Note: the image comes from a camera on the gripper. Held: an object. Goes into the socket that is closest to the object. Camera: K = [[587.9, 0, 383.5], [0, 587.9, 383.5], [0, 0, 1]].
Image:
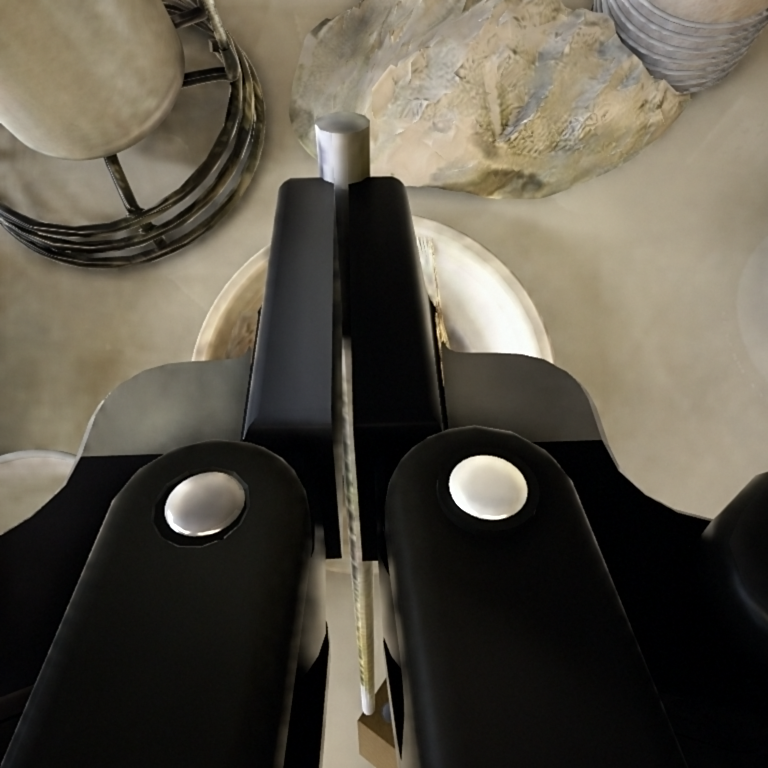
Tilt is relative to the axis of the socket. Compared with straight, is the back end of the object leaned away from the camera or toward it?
Toward the camera
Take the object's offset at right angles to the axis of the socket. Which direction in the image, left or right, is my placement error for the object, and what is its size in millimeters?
Left, 8.1 mm
